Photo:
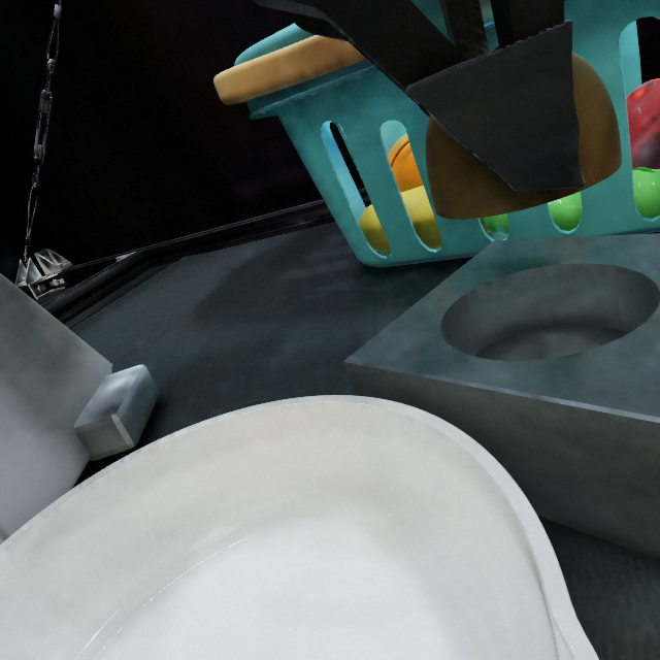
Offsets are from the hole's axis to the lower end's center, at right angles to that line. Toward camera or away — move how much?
16.8 mm toward the camera.
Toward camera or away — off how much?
16.8 mm away from the camera.
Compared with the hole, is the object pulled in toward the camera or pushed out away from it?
Pushed out
